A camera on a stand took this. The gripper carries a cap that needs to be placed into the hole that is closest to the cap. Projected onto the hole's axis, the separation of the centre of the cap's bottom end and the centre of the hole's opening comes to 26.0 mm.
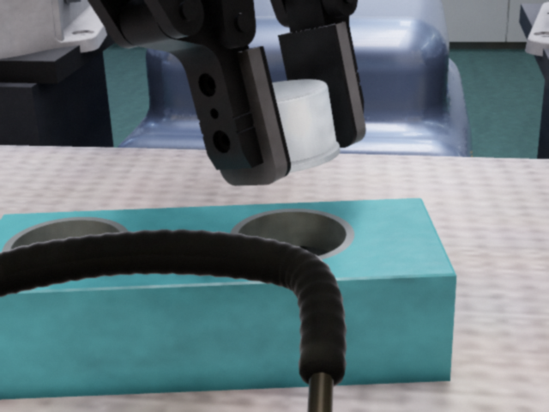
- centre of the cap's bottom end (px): (285, 159)
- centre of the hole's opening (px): (291, 234)
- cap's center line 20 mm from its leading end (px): (275, 95)
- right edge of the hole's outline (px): (346, 232)
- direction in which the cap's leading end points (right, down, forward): [0.16, 0.94, 0.29]
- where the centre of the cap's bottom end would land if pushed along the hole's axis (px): (287, 235)
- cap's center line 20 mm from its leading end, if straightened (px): (283, 96)

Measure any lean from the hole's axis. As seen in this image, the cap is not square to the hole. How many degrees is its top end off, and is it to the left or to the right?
7 degrees, to the left

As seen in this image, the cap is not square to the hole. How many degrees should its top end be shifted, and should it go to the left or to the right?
7 degrees, to the right

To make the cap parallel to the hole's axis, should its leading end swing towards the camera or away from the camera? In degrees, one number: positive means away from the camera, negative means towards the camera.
7

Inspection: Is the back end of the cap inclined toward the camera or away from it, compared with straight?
The back end is inclined 7° away from the camera.

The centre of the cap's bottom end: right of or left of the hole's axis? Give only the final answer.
left

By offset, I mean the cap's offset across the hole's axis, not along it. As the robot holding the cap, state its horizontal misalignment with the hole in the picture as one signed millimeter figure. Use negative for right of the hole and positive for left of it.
+1.4 mm
